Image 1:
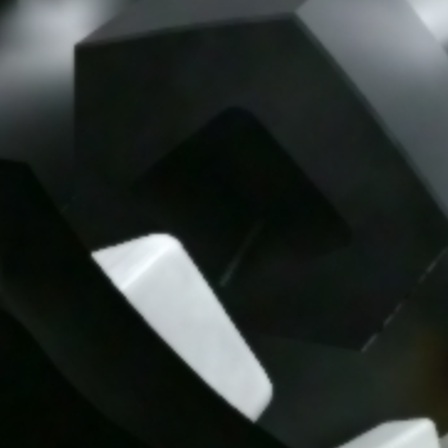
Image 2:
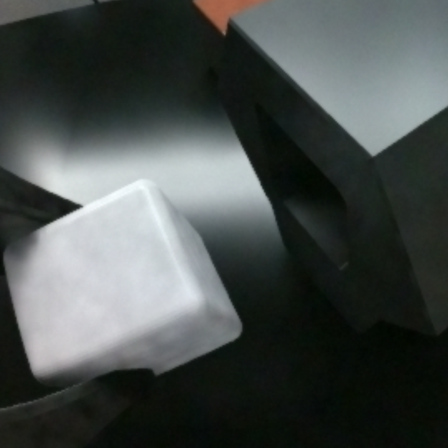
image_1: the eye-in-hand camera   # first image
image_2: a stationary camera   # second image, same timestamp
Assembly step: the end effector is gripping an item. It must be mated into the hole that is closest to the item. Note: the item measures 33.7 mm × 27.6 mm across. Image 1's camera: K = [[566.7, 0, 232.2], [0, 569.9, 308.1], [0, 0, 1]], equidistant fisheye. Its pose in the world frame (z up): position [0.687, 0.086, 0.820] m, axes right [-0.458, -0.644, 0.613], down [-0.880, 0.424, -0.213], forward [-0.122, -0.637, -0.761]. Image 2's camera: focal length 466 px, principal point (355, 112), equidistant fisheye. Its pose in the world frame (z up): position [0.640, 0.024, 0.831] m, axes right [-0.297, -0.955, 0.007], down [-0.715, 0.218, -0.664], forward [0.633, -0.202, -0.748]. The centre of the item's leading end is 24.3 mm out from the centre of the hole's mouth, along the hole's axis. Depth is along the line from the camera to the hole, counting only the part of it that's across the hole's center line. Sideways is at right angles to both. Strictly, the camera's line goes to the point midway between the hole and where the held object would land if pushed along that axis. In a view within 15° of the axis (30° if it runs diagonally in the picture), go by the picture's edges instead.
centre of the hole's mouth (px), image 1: (231, 211)
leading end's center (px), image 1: (160, 318)
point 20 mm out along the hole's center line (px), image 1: (174, 295)
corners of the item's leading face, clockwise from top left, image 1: (61, 260), (177, 222), (284, 389), (150, 380)
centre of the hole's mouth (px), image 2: (303, 195)
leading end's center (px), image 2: (202, 262)
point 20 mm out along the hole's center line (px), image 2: (219, 248)
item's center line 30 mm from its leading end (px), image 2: (76, 321)
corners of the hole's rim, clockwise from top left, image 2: (252, 95), (347, 198), (348, 279), (275, 193)
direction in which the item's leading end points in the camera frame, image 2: [0.86, -0.42, 0.30]
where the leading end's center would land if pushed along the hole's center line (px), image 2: (304, 197)
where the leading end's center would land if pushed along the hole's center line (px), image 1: (231, 213)

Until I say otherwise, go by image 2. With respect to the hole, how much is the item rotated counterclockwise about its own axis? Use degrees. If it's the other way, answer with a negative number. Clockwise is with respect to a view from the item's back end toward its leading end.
-8

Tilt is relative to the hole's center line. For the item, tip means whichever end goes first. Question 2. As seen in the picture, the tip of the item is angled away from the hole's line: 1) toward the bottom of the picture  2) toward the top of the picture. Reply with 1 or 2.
1

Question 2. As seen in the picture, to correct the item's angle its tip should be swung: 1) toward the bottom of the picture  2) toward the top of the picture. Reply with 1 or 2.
2

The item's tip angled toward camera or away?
toward

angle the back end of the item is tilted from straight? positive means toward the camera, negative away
-7°
